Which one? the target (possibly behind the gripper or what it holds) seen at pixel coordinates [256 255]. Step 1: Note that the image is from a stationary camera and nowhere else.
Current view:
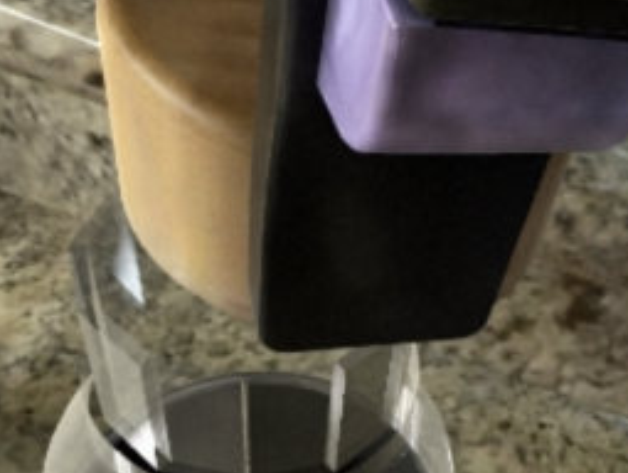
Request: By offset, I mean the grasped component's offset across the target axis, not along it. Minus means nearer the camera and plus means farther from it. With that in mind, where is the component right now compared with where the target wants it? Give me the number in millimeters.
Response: +2.1 mm

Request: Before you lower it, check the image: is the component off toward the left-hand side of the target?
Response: No
